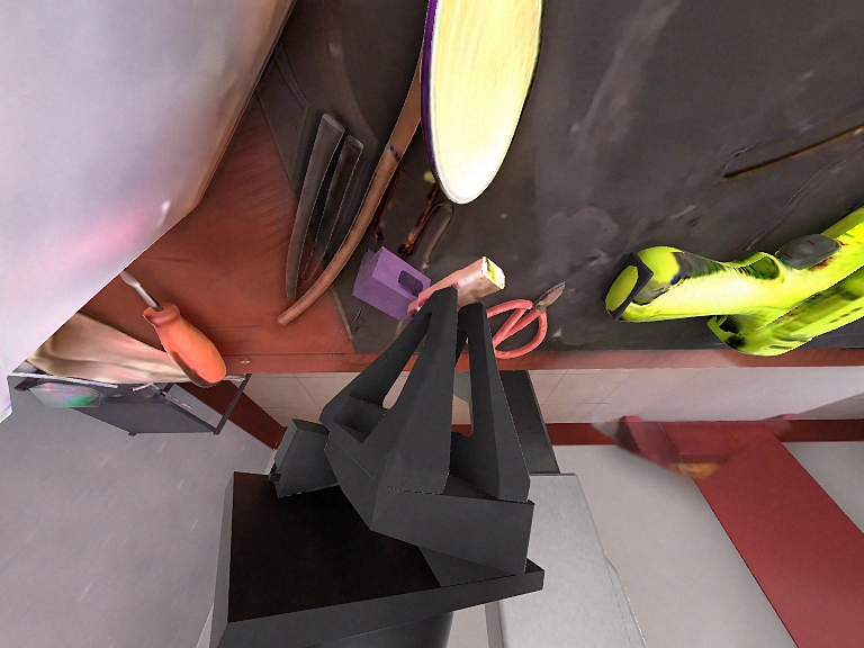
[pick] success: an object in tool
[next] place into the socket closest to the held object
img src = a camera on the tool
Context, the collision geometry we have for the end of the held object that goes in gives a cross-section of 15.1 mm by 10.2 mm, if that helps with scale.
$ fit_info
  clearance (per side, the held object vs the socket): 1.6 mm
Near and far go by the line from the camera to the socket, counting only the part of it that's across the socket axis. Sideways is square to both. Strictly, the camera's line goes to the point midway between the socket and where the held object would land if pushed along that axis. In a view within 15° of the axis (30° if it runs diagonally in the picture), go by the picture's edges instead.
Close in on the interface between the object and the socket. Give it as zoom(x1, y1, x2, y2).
zoom(360, 240, 510, 390)
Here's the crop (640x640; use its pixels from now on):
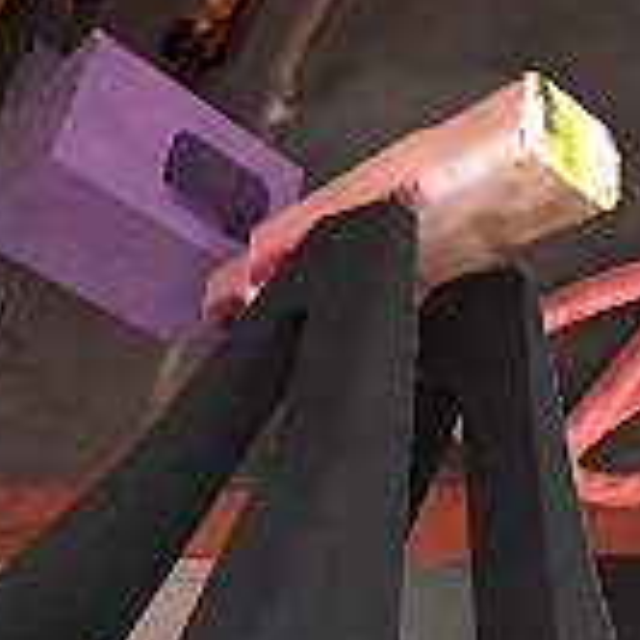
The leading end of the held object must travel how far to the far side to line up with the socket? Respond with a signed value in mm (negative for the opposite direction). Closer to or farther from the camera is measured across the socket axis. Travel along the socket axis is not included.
+11
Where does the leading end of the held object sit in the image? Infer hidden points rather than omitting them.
(236, 310)
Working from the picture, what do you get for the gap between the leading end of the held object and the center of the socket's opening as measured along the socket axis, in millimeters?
2 mm
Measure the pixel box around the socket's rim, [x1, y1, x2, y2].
[156, 123, 273, 255]
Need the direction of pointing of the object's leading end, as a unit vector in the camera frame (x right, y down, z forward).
[-0.63, 0.27, 0.73]
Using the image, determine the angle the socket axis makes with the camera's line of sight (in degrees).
45 deg
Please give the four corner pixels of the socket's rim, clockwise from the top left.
(178, 123), (273, 186), (256, 255), (156, 192)
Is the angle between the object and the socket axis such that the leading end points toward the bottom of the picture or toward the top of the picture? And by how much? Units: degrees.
up, 1 deg
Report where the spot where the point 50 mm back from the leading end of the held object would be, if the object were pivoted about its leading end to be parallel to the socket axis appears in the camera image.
(505, 163)
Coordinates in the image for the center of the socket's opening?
(218, 189)
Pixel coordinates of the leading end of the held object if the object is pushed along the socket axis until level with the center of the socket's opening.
(230, 314)
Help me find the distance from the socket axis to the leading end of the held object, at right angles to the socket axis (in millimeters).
20 mm
